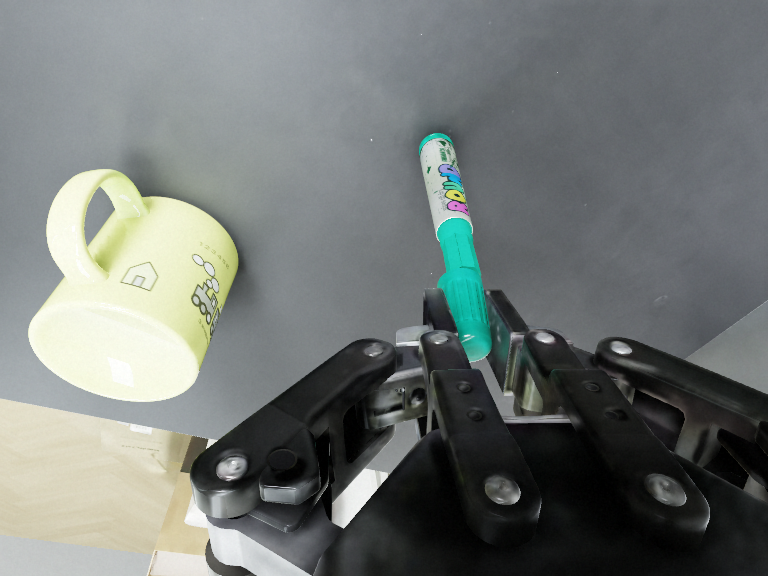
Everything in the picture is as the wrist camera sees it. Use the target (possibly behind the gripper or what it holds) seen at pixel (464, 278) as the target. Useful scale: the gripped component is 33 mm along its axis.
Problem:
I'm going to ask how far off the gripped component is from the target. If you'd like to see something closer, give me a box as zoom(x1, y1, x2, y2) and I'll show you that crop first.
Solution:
zoom(380, 210, 540, 370)
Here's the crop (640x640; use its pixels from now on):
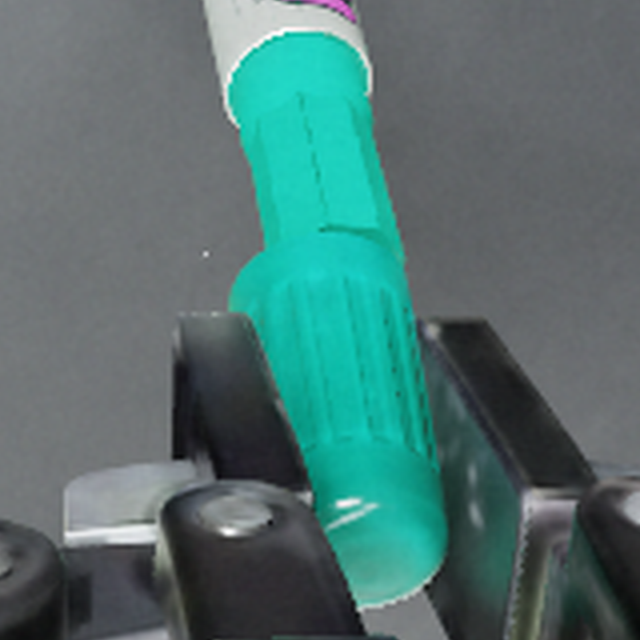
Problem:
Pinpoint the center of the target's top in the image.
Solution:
(339, 273)
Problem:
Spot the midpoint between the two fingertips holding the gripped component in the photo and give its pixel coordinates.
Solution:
(316, 419)
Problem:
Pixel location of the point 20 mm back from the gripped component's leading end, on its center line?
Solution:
(342, 452)
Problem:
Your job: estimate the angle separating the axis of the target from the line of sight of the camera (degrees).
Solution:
42
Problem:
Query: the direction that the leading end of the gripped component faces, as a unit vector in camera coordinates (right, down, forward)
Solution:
[0.01, -0.69, 0.73]
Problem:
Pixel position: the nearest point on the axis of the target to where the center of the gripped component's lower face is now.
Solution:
(346, 304)
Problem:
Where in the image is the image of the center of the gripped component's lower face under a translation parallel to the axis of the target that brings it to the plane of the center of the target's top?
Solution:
(310, 267)
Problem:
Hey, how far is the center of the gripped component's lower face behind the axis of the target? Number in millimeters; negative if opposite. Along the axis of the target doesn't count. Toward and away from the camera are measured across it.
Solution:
-2
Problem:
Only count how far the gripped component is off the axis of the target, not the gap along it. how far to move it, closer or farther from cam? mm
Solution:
farther, 2 mm
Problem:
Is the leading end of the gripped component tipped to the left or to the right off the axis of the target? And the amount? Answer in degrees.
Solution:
1° right
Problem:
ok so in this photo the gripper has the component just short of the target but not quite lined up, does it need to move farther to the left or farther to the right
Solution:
farther to the right
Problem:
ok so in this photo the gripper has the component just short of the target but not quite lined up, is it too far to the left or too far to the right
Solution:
too far to the left
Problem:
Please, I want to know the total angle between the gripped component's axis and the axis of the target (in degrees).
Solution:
2
